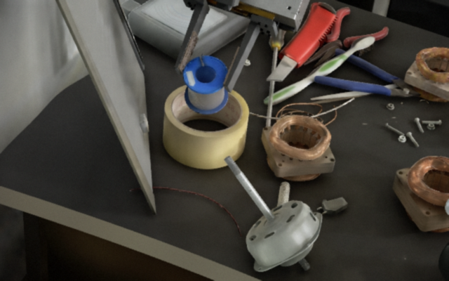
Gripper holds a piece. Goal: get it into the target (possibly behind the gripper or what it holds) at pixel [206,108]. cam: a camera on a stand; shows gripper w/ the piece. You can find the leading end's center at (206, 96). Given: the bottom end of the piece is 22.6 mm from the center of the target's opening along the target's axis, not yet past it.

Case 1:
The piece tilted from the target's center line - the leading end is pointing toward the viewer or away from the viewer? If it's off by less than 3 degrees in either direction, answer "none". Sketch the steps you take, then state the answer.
If it were straight, the piece would be seen about 51° from end-on
It's seen about 33° from end-on
Its tail end leans 51 - 33 = 18° toward the viewer, so its leading end points away from the viewer
So: away
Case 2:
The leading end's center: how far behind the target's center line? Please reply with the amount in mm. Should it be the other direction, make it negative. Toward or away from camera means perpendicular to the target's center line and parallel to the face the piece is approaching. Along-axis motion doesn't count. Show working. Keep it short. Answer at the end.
Leading end at (206, 96), target at (206, 108)
Gap along the axis ≈ 22.6 mm
Pushed straight in, it lands at (204, 111)
Its miss has a component of 2.6 px toward the viewer
Scale that way ≈ 0.56 px/mm
Offset = 2.6 / 0.56 = 4.6 mm
So: -4.6
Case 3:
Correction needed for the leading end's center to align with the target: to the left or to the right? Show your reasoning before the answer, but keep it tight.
Leading end at (206, 96), target at (206, 108)
Gap along the axis ≈ 22.6 mm
Pushed straight in, it lands at (204, 111)
Its miss has a component of 1.8 px to the left
Scale that way ≈ 0.87 px/mm
Offset = 1.8 / 0.87 = 2.1 mm
So: right
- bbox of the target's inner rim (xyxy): [172, 87, 241, 131]
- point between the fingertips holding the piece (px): (202, 79)
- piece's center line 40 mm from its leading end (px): (205, 76)
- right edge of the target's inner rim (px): (241, 112)
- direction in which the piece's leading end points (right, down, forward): [0.00, 0.50, 0.86]
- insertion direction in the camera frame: [-0.09, 0.75, 0.66]
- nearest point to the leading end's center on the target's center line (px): (208, 93)
